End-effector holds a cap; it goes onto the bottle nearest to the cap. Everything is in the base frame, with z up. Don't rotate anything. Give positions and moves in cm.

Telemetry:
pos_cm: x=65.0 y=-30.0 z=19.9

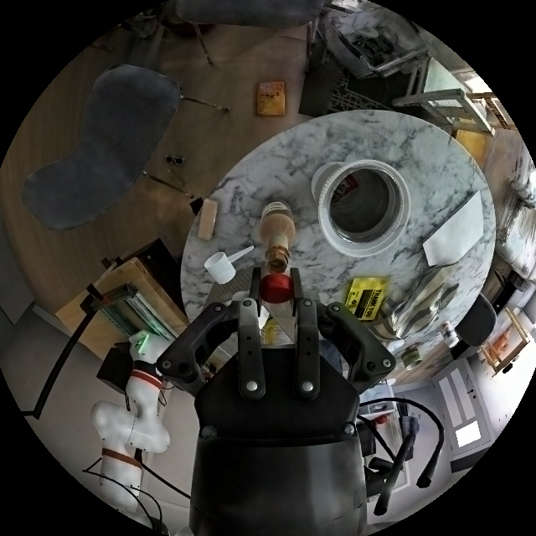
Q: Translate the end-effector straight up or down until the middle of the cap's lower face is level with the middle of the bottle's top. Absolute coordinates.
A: x=65.0 y=-30.0 z=16.3
